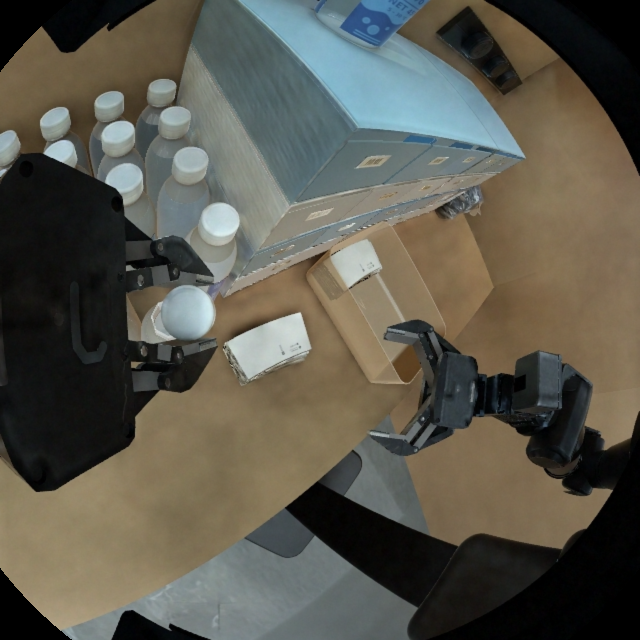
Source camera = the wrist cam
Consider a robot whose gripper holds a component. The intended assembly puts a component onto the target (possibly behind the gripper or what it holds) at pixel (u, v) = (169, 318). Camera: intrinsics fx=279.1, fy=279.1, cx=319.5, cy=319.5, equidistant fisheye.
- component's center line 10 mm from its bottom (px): (188, 313)
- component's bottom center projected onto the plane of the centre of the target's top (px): (188, 318)
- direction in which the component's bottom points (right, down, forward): [-0.33, -0.03, 0.94]
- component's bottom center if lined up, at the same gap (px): (169, 312)
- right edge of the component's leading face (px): (215, 316)
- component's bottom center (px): (190, 312)
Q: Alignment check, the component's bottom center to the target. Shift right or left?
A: left
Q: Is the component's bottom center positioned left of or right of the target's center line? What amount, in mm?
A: right, 13.2 mm
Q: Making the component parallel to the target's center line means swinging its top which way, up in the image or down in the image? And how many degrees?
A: up, 14°
